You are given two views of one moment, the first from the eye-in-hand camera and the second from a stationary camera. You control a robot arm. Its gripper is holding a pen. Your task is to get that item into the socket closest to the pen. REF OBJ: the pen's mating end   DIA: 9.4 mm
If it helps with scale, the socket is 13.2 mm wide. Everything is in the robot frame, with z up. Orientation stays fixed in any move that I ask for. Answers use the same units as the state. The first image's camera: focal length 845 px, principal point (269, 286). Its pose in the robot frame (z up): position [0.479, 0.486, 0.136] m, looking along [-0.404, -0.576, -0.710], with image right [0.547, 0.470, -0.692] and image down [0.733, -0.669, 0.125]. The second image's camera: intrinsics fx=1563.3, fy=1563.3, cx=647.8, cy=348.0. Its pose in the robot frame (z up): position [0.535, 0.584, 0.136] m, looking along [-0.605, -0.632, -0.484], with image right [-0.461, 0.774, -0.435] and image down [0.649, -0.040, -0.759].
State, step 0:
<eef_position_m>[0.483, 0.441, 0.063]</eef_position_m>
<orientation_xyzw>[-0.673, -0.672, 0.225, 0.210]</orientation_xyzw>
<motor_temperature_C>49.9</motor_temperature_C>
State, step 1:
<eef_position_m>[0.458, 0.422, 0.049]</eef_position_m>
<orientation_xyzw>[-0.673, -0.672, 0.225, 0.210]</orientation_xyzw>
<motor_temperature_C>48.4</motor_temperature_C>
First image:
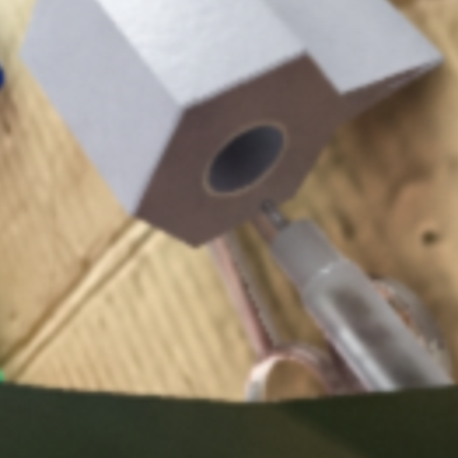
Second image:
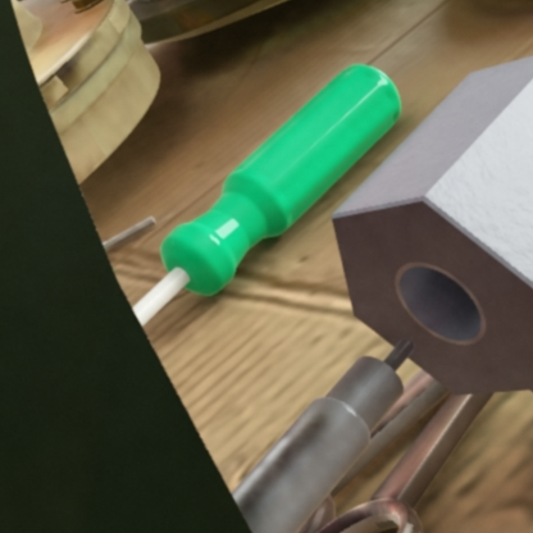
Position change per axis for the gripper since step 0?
[-0.025, -0.019, -0.014]
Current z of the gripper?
0.049
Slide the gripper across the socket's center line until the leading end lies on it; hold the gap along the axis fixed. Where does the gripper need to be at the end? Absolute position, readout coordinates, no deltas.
[0.458, 0.426, 0.052]
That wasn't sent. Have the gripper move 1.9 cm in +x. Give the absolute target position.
[0.477, 0.422, 0.049]
